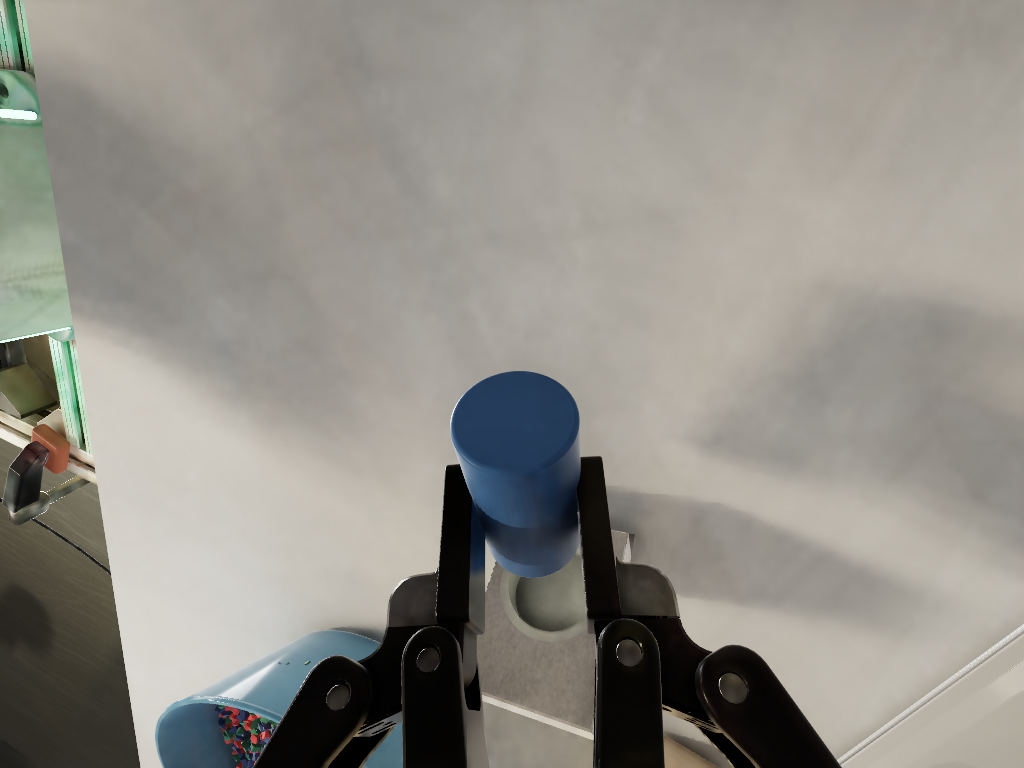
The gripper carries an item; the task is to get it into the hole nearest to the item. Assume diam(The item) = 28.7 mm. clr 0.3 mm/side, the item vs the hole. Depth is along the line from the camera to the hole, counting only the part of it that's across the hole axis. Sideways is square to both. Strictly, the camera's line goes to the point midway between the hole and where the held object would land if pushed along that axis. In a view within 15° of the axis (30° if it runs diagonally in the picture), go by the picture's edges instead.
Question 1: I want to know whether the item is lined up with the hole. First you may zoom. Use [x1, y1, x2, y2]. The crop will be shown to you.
[270, 368, 670, 768]
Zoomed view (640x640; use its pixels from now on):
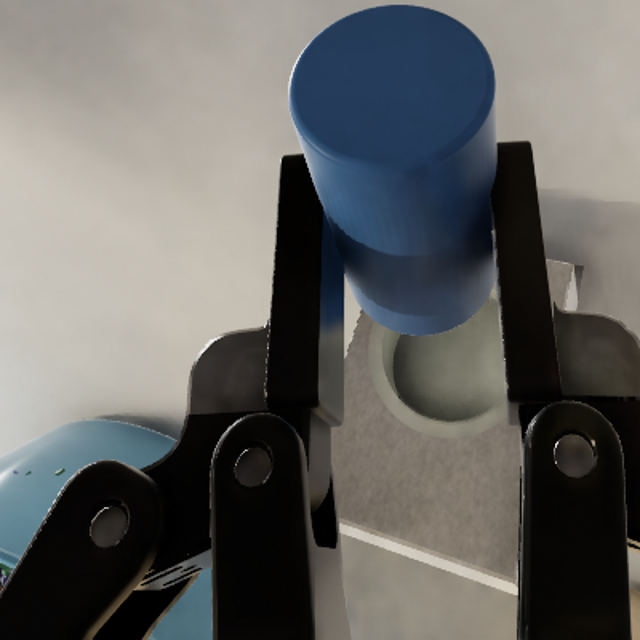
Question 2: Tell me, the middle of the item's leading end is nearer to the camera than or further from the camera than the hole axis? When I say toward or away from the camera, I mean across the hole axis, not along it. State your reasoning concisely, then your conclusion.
Leading end at (421, 261), hole at (451, 345)
Gap along the axis ≈ 24.7 mm
Pushed straight in, it lands at (443, 311)
Its miss has a component of 33.7 px further from the camera
Scale that way ≈ 4.71 px/mm
Offset = 33.7 / 4.71 = 7.2 mm
So: Further
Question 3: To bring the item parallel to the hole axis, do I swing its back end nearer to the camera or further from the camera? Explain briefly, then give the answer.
If it were straight, the item would be seen about 27° from end-on
It's seen about 25° from end-on
Its back end leans 27 - 25 = 2° nearer to the camera, so its leading end points further from the camera
So: Further
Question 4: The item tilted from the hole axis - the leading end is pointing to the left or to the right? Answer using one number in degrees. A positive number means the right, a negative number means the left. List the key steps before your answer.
Leading end at (421, 261)
50 mm back along its center line: (395, 110)
If it were straight, that would be at (356, 114)
The difference has a component of 36.9 px to the right
At about 6.94 px/mm, that's 36.9 / 6.94 = 5.3 mm
Its back end leans asin(5.3 / 50) = 6° that way, so its leading end points to the left
So: -6
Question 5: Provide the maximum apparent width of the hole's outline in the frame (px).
146 px
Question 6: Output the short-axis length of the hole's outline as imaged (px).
140 px
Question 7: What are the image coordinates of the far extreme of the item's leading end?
(394, 200)
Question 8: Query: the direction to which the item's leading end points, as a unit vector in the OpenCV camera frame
[0.11, 0.65, 0.75]
